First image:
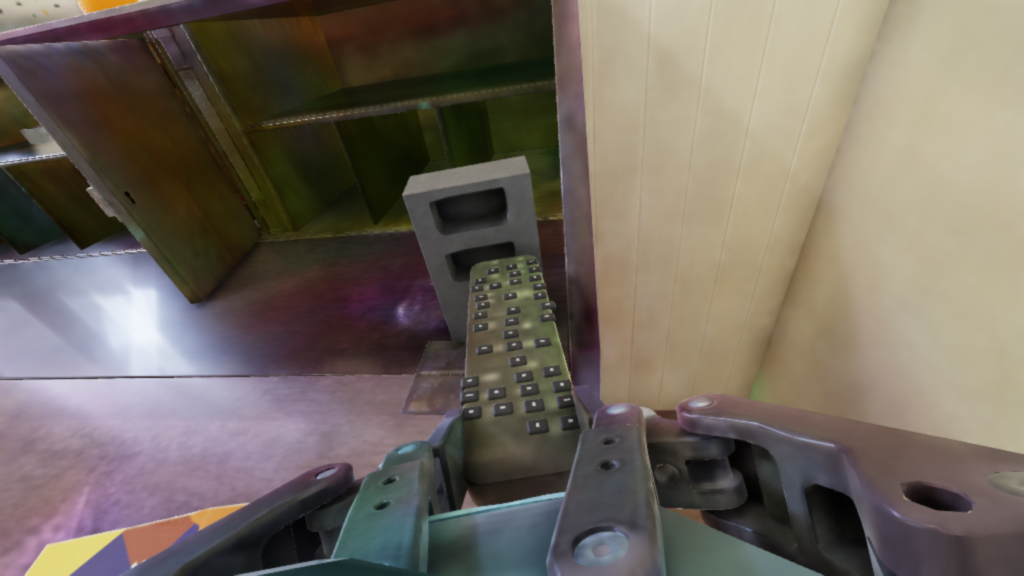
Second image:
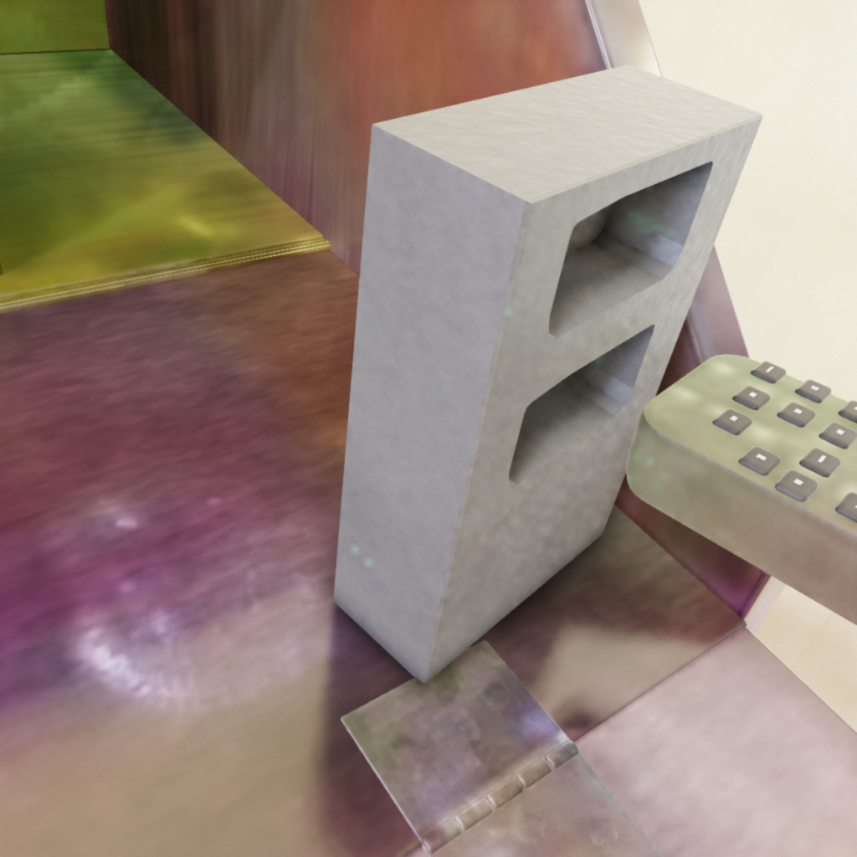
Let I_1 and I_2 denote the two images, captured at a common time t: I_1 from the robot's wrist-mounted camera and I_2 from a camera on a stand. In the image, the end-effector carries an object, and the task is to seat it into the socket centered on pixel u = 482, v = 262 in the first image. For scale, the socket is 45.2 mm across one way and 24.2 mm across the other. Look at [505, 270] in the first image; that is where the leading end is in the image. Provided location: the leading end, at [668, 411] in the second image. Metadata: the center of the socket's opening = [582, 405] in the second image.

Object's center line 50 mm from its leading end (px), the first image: [510, 316]
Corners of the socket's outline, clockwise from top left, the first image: [443, 252], [513, 240], [518, 271], [453, 283]
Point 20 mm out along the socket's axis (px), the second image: [664, 456]
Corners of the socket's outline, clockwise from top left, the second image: [527, 400], [656, 321], [625, 408], [503, 494]
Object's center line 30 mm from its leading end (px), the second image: [804, 480]
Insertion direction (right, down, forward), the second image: [-0.71, -0.52, 0.47]
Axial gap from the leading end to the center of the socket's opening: 12 mm
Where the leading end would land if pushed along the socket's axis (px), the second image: [619, 382]
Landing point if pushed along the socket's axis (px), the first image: [504, 259]
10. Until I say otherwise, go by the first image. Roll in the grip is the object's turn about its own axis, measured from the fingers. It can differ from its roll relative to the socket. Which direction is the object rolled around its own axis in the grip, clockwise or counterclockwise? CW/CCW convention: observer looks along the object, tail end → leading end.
Clockwise
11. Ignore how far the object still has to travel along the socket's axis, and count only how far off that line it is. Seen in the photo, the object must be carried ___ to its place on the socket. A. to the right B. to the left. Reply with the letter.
B
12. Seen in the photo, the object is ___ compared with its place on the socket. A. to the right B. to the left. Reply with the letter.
A
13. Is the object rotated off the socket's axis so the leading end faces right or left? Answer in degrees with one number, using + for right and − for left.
0
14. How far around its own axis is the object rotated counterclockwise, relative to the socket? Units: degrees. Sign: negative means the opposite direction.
-1
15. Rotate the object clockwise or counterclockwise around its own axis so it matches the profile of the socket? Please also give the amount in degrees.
Counterclockwise, 1°
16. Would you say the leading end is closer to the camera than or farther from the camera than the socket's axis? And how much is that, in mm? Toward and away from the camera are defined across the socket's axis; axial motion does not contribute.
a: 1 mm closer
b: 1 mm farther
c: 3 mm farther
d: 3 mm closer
a
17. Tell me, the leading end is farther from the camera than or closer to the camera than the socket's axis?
Closer
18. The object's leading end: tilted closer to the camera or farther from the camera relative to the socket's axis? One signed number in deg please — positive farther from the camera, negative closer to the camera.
4
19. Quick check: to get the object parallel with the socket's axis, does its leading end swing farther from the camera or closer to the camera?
Closer
